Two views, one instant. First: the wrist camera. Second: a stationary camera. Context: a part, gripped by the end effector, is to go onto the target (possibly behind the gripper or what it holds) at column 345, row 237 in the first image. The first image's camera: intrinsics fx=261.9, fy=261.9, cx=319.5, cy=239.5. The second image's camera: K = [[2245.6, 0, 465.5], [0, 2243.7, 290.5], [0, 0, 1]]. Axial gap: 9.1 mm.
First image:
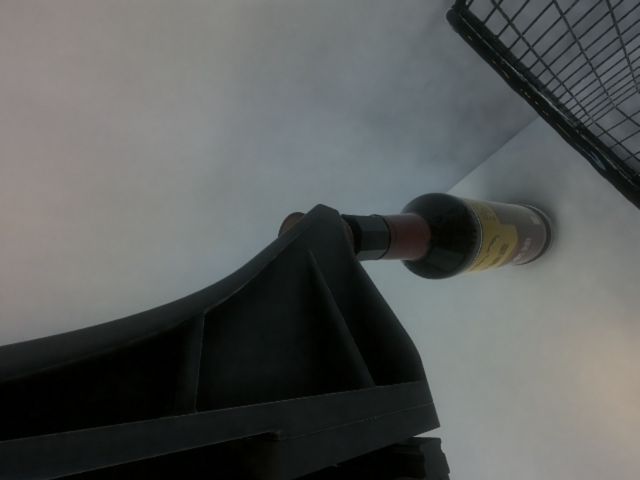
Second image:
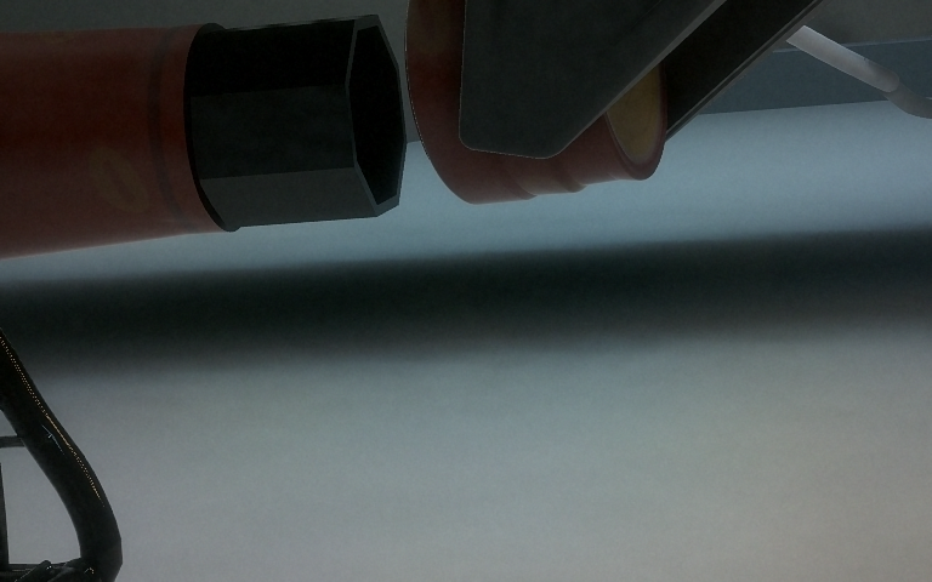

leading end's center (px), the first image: (332, 244)
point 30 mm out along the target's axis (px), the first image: (298, 238)
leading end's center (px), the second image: (447, 83)
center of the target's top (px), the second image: (377, 114)
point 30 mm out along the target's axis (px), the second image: (606, 94)
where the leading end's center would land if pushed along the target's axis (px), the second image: (379, 89)
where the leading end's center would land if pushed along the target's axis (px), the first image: (346, 244)
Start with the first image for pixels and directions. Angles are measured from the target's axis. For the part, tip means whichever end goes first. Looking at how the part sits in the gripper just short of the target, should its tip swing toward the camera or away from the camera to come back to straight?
Its tip should swing 7° toward the camera.
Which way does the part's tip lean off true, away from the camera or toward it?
Away
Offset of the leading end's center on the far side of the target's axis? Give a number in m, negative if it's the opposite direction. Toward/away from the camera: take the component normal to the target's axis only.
0.000
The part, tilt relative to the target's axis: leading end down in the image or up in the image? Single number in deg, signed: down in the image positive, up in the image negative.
0
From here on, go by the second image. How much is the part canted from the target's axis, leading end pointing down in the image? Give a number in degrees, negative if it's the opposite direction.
+3
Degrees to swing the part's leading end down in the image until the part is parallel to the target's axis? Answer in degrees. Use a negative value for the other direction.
-3
